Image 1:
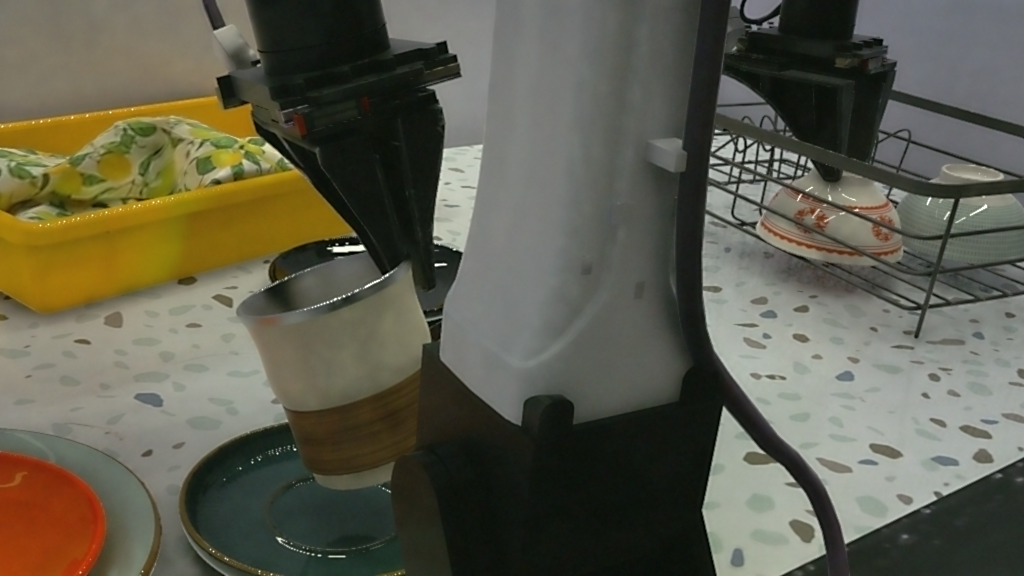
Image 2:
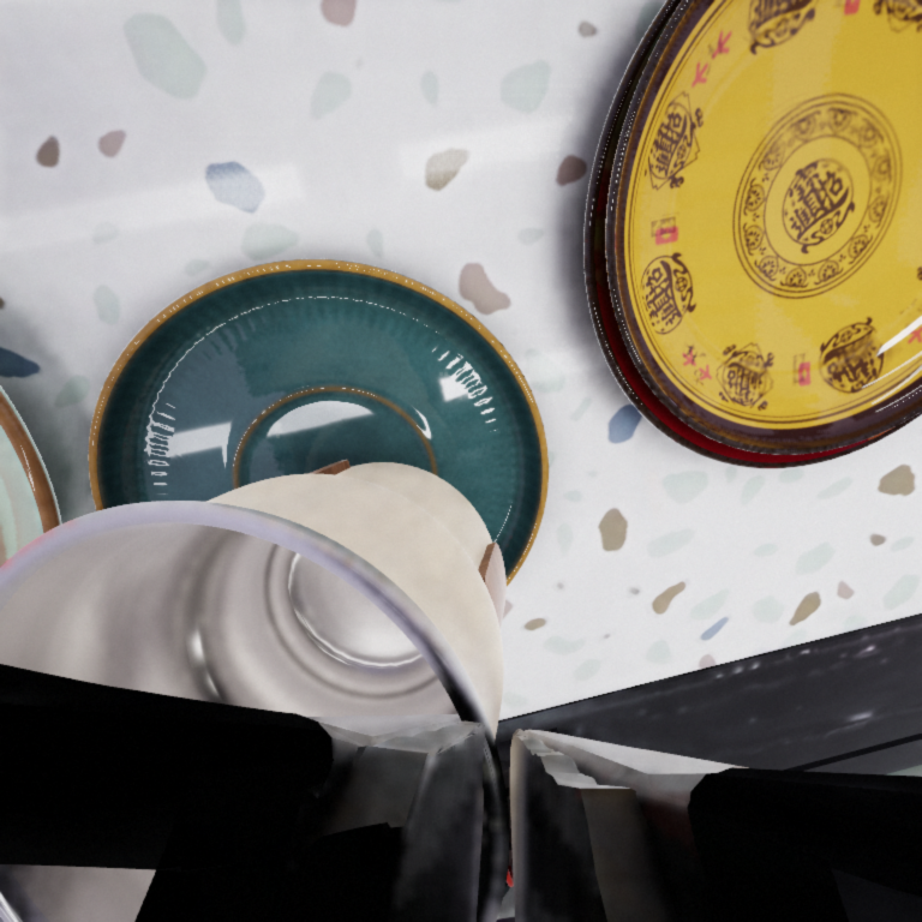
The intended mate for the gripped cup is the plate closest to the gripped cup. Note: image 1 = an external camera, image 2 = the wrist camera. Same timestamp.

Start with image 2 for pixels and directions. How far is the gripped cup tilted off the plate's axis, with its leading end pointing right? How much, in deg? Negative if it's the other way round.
18
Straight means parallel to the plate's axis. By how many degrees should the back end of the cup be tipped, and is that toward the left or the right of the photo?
18°, toward the right.
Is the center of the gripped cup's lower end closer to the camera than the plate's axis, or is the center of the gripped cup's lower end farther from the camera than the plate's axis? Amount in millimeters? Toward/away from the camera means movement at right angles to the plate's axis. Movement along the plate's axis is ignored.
farther, 10.9 mm
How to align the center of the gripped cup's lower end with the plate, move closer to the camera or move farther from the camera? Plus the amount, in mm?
closer, 10.9 mm
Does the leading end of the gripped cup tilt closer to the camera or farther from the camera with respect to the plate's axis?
farther
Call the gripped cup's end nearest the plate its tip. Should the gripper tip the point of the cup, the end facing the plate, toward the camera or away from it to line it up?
Toward the camera
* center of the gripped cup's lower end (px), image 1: (384, 454)
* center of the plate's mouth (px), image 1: (338, 489)
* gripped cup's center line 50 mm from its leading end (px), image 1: (348, 353)
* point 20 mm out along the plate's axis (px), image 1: (339, 451)
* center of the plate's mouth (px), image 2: (335, 497)
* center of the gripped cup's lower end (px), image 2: (388, 569)
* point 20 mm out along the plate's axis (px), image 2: (328, 528)
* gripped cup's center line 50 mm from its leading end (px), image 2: (314, 662)
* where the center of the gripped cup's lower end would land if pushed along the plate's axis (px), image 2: (388, 531)
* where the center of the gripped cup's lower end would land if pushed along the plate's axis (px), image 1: (382, 497)
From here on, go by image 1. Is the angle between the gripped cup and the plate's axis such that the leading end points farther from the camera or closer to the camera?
closer
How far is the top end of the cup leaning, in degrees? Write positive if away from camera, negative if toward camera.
+8°
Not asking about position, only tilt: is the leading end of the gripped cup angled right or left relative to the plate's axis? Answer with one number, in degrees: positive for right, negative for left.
20
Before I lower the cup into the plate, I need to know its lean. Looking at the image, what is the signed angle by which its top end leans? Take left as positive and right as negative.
20°
